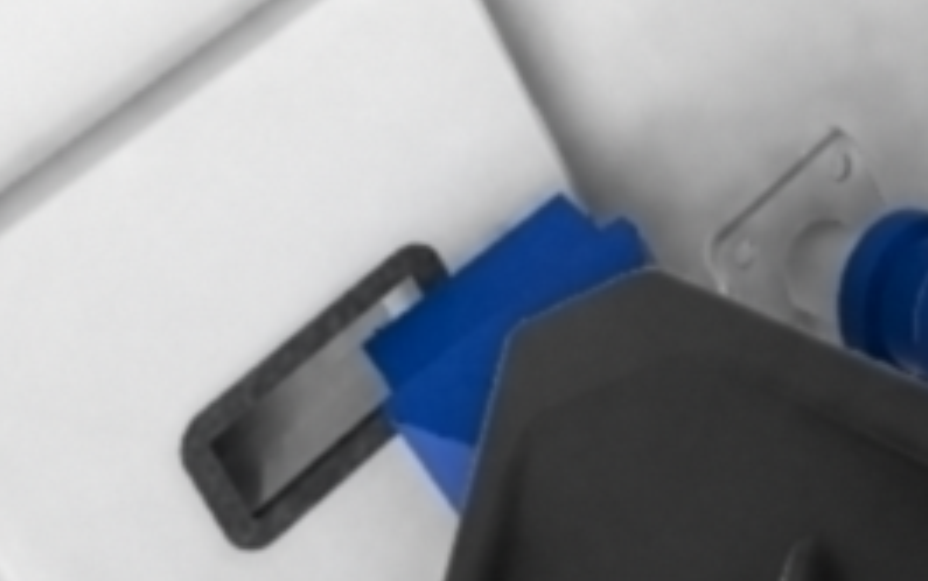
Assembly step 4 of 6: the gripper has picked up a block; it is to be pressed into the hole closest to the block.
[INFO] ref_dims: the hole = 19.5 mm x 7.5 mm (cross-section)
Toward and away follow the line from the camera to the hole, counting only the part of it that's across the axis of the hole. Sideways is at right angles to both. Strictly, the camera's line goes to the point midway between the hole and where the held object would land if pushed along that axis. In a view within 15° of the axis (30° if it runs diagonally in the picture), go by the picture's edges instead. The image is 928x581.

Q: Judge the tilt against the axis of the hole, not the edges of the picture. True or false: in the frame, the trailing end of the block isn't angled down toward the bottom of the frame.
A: False

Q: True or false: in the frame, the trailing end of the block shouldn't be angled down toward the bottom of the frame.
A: True

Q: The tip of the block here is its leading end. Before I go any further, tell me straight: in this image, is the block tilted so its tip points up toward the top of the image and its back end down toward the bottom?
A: Yes

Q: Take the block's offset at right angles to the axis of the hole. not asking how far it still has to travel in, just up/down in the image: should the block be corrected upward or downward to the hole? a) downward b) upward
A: a

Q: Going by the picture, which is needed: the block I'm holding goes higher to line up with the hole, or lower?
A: lower

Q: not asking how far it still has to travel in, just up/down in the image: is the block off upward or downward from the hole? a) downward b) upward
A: b

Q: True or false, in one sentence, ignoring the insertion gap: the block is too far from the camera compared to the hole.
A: True, it is too far from the camera.

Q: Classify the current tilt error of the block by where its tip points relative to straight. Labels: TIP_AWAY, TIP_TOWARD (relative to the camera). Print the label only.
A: TIP_AWAY

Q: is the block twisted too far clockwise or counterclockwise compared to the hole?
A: counterclockwise

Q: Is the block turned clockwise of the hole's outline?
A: No.
